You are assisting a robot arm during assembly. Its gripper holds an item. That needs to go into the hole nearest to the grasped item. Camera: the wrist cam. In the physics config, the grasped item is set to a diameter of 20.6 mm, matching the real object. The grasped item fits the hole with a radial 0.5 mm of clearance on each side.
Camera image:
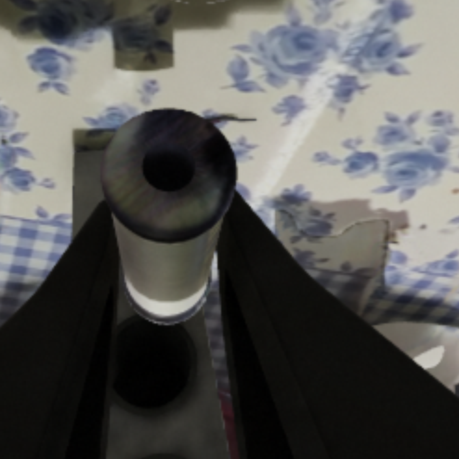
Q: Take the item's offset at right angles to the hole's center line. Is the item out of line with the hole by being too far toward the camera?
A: No
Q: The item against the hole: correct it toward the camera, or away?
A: toward the camera
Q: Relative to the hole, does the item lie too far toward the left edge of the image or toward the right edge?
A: It lies too far toward the right edge.
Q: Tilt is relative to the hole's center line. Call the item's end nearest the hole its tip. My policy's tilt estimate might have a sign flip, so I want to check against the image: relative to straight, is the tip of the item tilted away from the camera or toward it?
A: The tip is tilted away from the camera.
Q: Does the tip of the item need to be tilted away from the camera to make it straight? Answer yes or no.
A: no
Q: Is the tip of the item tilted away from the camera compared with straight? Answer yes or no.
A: yes
